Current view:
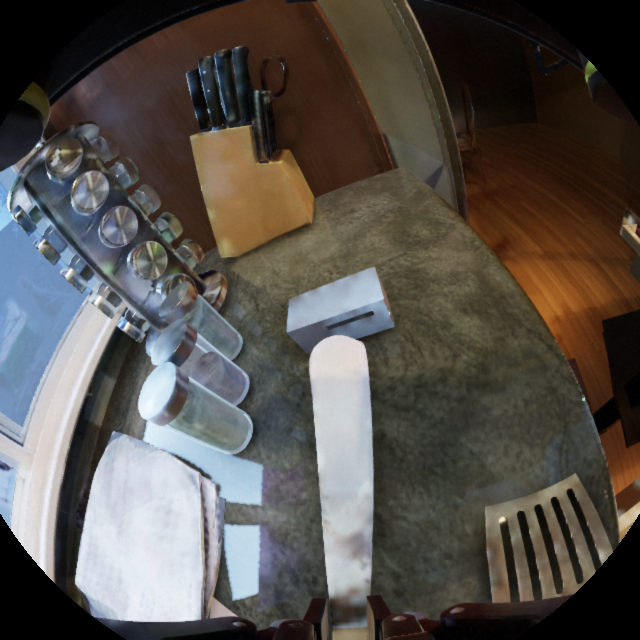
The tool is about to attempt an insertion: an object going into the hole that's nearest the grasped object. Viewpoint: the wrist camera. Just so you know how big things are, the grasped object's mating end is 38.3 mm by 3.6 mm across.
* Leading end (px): (336,336)
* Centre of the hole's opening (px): (349,320)
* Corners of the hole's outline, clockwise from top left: (325,326), (372,310), (374,314), (327,330)
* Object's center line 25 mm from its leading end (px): (339,366)
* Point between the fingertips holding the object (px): (347,613)
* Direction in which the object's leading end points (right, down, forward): [-0.02, -0.73, 0.68]
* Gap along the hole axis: 19 mm
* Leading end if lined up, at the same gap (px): (351,339)
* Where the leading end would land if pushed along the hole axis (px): (335,316)
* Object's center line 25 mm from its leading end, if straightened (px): (339,366)

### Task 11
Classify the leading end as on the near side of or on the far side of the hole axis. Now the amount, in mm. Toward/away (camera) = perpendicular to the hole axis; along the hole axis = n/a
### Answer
Near side, 6 mm

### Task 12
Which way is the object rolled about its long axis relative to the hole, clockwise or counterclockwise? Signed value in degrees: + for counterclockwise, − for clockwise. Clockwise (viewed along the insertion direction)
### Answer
-21

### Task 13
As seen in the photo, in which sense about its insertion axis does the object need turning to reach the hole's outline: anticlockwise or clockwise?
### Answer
anticlockwise

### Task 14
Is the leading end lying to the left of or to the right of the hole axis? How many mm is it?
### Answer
Left, 11 mm

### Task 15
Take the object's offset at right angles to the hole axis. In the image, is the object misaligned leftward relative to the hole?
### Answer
Yes

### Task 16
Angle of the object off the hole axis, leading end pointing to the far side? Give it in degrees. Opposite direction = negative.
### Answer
1
